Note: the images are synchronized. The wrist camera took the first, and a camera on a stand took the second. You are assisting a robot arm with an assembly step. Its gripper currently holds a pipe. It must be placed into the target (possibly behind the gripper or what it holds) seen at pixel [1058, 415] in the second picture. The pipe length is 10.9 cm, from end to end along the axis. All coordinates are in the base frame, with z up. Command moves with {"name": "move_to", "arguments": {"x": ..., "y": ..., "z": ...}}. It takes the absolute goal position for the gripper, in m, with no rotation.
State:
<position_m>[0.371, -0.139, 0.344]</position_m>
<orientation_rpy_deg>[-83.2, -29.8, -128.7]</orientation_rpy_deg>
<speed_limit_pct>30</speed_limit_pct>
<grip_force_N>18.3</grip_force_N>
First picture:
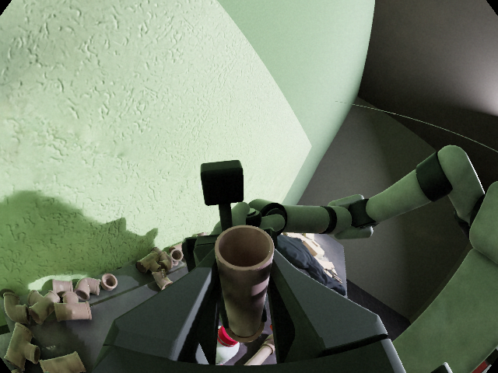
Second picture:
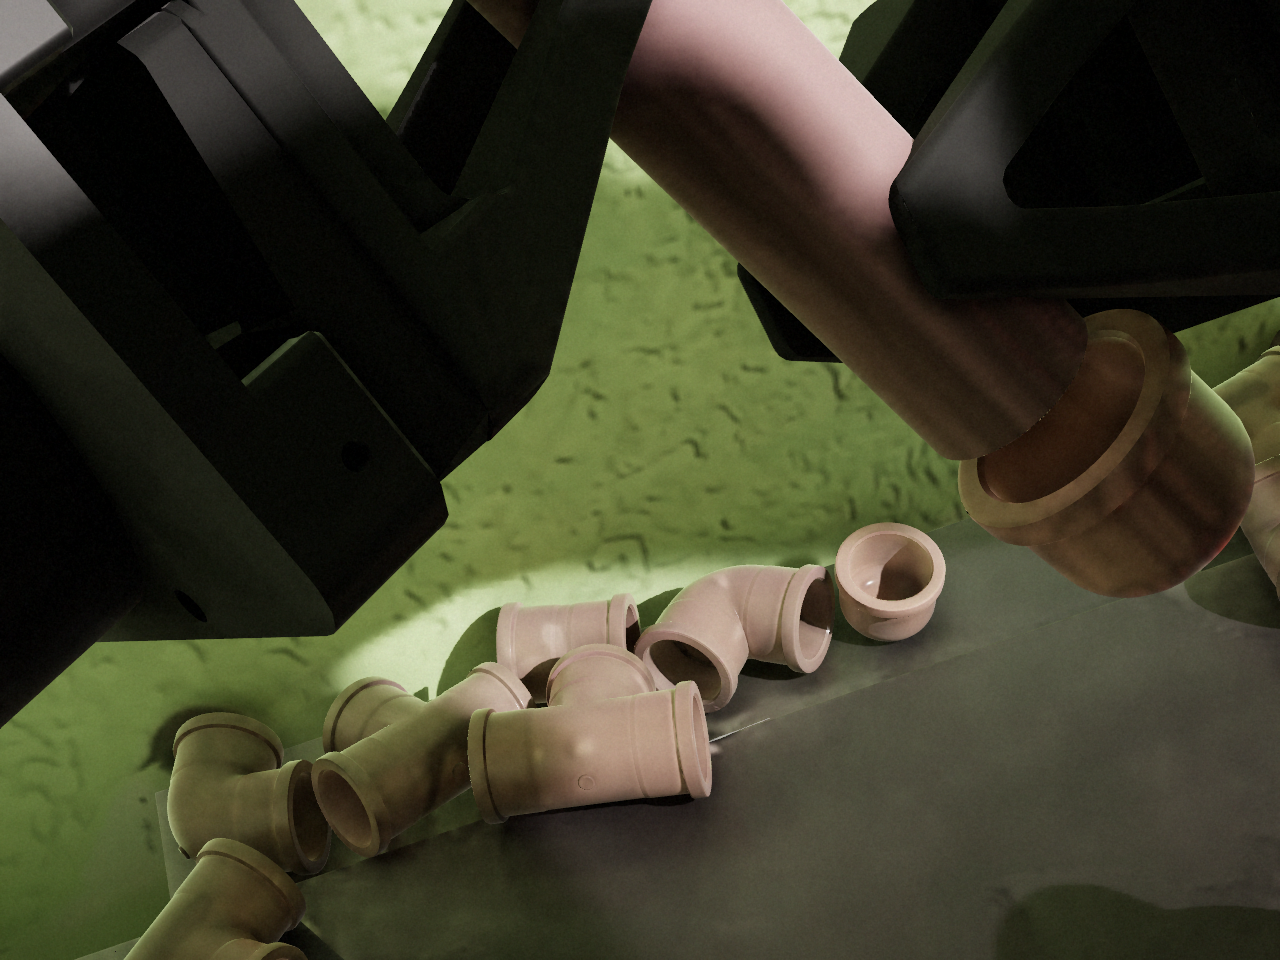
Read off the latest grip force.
18.3 N
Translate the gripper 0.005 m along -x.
{"name": "move_to", "arguments": {"x": 0.366, "y": -0.139, "z": 0.344}}
